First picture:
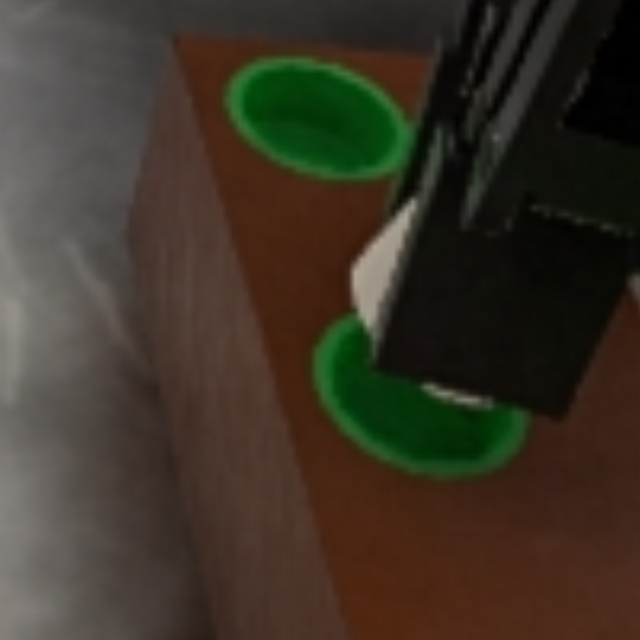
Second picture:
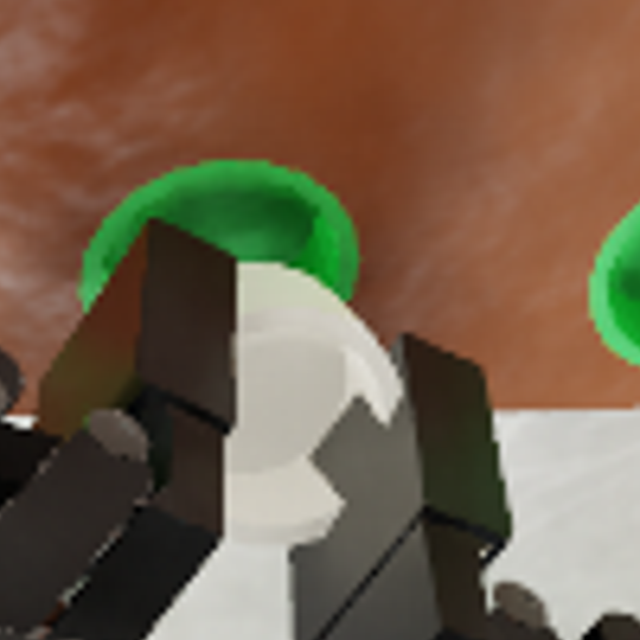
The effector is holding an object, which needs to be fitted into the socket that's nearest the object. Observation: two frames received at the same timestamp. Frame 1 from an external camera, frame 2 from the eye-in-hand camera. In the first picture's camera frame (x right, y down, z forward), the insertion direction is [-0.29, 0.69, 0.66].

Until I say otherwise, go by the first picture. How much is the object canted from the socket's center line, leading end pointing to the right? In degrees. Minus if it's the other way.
-17.3

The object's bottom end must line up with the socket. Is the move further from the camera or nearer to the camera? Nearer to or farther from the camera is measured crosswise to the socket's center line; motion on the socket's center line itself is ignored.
further

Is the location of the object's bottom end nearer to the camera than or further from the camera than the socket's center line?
nearer

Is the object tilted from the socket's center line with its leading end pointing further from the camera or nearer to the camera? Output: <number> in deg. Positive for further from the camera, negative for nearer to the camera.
-14.1
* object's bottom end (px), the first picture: (423,334)
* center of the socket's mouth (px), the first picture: (422,387)
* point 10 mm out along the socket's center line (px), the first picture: (454,319)
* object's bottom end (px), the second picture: (244,373)
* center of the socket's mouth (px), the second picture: (220,275)
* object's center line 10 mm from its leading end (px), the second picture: (269,412)
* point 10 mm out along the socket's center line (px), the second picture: (241,352)
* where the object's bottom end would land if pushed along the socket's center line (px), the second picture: (225,306)
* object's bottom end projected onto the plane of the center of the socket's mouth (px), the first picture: (396,394)
